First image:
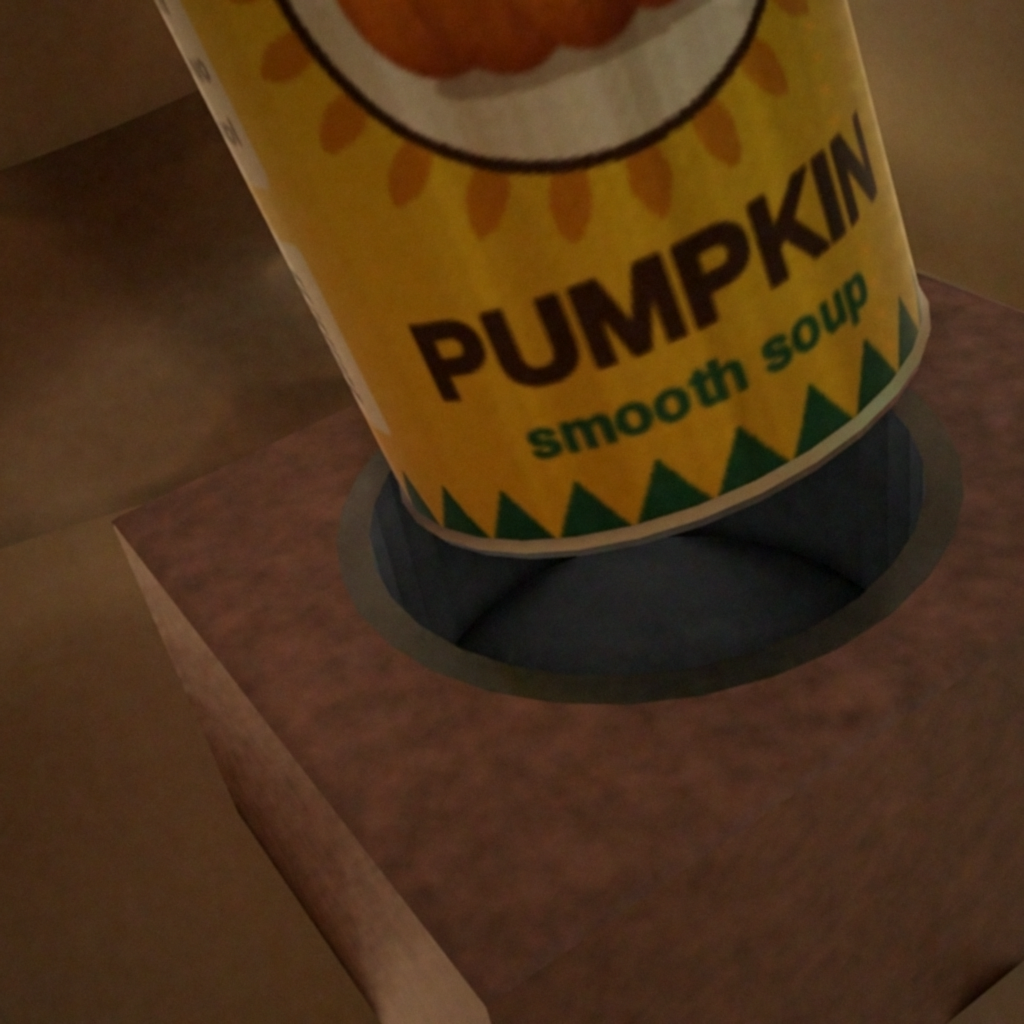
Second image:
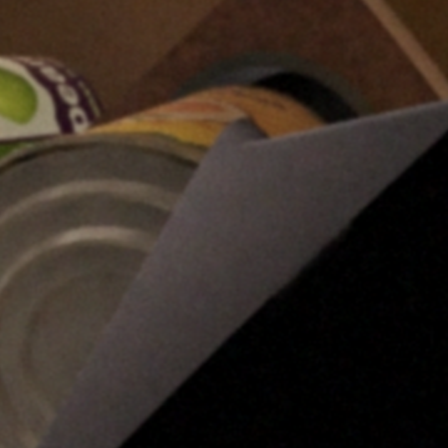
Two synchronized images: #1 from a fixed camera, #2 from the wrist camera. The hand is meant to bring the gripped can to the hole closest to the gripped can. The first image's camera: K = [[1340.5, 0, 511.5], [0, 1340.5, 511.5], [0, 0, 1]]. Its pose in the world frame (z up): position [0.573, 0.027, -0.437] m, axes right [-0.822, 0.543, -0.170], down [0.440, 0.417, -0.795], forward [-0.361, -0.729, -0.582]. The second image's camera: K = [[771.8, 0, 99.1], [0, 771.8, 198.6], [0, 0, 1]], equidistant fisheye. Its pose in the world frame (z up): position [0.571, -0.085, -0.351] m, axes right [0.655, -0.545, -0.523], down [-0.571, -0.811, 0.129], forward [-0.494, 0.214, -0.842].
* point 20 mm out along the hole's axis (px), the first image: [613, 310]
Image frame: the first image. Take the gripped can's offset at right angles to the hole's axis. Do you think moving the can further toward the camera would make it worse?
No
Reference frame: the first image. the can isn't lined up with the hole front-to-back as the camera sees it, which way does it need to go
forward, toward the camera
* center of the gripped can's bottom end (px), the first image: [652, 390]
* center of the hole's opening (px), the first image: [638, 483]
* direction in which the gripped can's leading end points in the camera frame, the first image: [0.37, 0.80, 0.48]
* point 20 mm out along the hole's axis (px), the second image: [230, 202]
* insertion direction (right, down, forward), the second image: [0.52, -0.13, 0.84]
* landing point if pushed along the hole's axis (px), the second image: [253, 204]
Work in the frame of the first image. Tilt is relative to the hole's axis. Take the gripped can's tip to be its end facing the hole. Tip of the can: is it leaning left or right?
Right.
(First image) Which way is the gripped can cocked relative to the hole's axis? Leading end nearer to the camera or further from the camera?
nearer
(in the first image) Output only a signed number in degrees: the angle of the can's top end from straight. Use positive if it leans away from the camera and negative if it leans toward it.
5
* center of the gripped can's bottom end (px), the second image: [238, 209]
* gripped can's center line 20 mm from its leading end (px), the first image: [584, 208]
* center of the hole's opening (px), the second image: [263, 191]
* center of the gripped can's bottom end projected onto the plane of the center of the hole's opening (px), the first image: [662, 463]
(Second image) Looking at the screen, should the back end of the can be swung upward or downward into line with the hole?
upward
